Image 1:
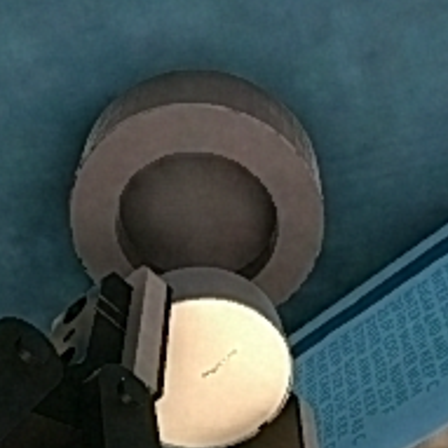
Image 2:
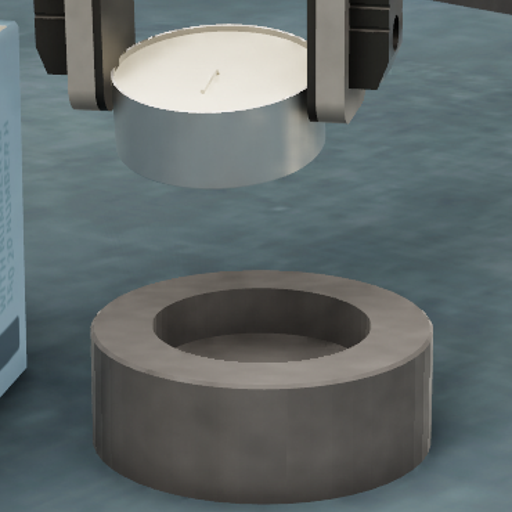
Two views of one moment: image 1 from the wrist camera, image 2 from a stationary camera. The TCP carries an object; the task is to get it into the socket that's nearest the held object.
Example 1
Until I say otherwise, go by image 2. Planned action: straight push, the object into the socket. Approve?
Not yet. Swing the object's tail end 3° right and 10° away from the camera, pivoting on its leading end. Shift the object 7.4 mm right and 8.8 mm towards the camera. Then guide it straight in.
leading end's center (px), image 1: (197, 343)
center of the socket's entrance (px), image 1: (197, 228)
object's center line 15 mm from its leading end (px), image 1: (203, 379)
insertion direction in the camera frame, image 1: [-0.02, -0.62, 0.78]
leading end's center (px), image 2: (220, 142)
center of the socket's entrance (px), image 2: (261, 324)
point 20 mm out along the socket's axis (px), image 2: (261, 219)
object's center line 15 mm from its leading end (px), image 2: (216, 67)
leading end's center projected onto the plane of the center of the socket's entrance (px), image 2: (221, 307)
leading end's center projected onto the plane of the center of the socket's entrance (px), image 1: (203, 268)
